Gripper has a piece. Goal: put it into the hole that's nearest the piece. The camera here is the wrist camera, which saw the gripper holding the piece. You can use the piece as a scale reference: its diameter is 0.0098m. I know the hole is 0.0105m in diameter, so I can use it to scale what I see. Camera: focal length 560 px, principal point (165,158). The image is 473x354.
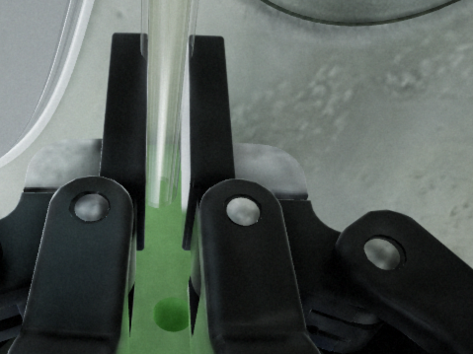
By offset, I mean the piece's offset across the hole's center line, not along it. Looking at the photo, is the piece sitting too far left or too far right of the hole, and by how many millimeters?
Too far left, 5.5 mm

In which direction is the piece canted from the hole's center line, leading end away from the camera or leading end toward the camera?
away

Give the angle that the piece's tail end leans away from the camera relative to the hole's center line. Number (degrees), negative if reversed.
-15

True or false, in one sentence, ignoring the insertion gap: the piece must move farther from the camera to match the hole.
False, it must not move farther from the camera.

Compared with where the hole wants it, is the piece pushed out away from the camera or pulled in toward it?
Pushed out

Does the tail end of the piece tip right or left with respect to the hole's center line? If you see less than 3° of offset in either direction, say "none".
none
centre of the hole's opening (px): (172,314)
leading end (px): (158,192)
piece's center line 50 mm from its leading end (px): (166,56)
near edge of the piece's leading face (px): (157,208)
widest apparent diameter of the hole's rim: 41 px
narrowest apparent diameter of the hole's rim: 34 px
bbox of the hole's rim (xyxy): [152, 297, 193, 331]
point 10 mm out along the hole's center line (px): (174,290)
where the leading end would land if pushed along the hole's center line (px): (156,248)
